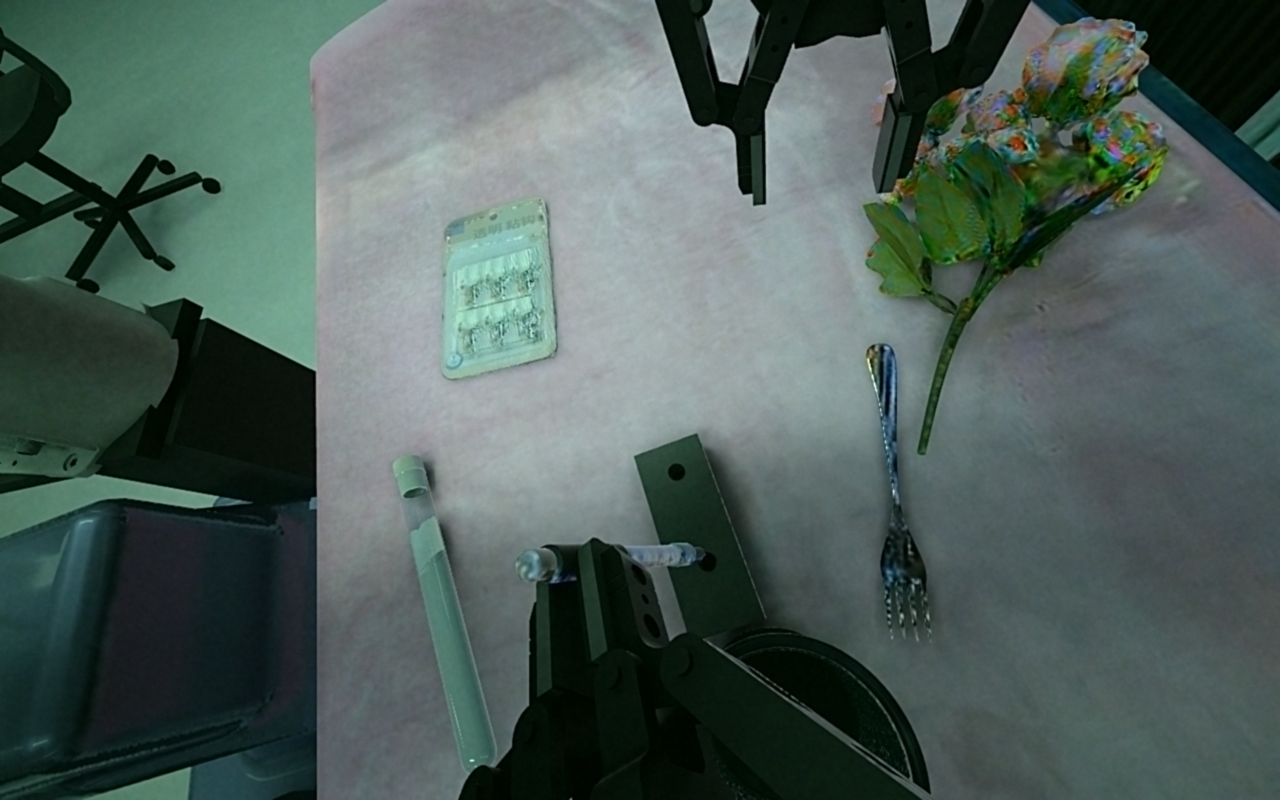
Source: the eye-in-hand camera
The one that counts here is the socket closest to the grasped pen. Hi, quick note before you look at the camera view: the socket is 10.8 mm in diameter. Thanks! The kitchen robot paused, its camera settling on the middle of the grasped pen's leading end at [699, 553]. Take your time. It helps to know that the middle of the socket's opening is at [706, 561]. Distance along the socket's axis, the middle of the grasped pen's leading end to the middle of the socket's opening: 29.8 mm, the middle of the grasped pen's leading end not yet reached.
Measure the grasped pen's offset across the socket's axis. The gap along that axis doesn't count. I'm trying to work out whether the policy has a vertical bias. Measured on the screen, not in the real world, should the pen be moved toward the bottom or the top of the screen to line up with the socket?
Bottom
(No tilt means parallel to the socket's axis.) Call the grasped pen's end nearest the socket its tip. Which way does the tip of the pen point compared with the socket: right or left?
Right
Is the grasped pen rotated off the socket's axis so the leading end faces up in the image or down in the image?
up
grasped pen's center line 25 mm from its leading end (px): [682, 554]
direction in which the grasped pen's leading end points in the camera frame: [0.44, 0.25, 0.86]
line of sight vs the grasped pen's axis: 19°
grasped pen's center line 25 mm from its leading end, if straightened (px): [693, 549]
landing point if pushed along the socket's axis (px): [706, 557]
